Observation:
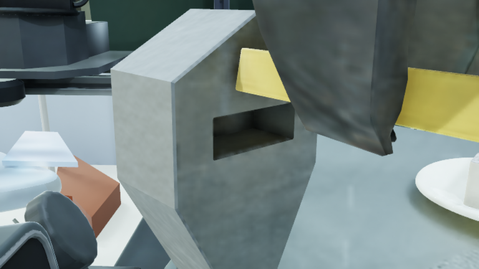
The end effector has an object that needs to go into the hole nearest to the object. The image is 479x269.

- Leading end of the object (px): (276, 74)
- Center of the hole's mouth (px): (256, 129)
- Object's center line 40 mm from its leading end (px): (426, 99)
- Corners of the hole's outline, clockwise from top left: (212, 117), (295, 101), (293, 139), (213, 160)
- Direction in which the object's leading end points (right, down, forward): [-0.68, -0.21, 0.71]
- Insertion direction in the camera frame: [-0.68, -0.20, 0.71]
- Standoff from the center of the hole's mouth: 2.5 mm
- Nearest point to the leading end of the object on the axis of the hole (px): (263, 131)
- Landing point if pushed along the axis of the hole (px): (269, 73)
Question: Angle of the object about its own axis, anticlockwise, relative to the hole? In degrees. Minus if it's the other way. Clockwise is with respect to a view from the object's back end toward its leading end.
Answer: -11
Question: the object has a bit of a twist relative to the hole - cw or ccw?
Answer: cw
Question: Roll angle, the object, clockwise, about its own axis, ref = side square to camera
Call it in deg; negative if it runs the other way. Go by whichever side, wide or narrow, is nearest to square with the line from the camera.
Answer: -1
